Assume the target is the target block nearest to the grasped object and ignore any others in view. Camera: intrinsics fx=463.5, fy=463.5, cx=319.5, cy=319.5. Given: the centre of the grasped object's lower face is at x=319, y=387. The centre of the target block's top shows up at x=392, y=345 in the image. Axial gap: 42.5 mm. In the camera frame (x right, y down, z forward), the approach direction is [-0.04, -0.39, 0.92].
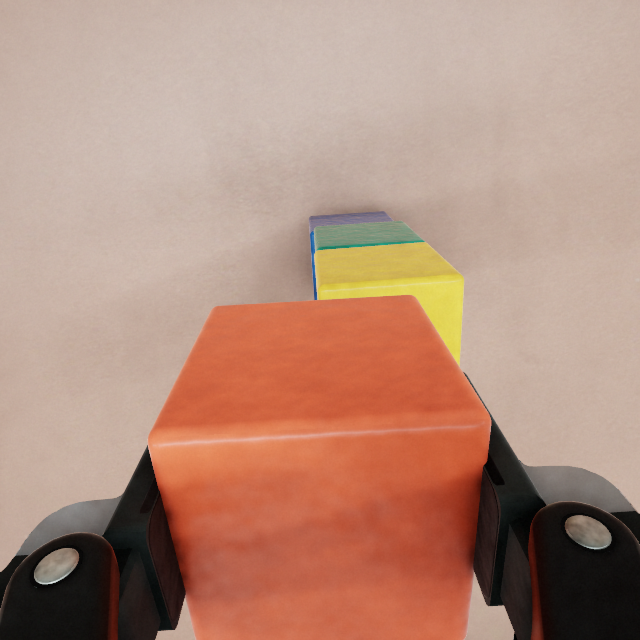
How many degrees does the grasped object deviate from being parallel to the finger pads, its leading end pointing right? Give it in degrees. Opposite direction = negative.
-1
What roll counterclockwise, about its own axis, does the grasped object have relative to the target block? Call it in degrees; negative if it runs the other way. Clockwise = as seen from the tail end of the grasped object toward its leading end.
-1
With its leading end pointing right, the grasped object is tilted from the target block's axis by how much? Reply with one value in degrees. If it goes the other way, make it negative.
1
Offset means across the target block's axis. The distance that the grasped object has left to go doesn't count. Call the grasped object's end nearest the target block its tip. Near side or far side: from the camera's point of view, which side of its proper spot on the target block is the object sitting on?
Near side
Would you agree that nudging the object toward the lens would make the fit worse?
Yes
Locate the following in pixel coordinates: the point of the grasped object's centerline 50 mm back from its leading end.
x=327, y=548
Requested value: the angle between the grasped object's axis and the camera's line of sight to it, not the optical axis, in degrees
32°
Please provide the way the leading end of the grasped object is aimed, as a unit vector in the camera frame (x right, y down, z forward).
[-0.03, -0.40, 0.92]
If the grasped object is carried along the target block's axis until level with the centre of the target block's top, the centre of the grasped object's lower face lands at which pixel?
x=314, y=324
